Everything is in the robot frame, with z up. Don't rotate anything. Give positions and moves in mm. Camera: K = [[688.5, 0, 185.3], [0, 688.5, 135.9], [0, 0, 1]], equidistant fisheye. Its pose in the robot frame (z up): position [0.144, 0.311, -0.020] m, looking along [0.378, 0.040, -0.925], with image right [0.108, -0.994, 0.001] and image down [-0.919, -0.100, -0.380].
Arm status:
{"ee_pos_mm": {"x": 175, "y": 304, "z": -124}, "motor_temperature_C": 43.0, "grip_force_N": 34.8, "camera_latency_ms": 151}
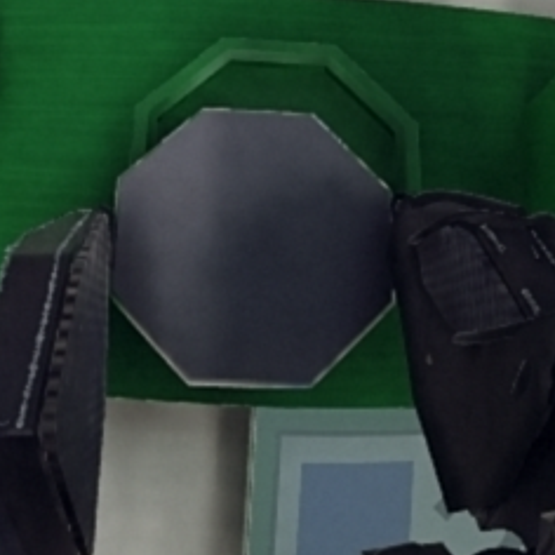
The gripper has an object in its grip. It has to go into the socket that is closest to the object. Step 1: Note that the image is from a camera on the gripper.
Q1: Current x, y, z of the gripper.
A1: {"x": 175, "y": 304, "z": -124}

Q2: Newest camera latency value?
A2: 151 ms

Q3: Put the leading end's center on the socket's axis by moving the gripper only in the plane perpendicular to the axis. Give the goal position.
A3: {"x": 192, "y": 300, "z": -124}

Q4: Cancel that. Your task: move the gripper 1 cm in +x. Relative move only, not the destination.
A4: {"x": 10, "y": 0, "z": 0}
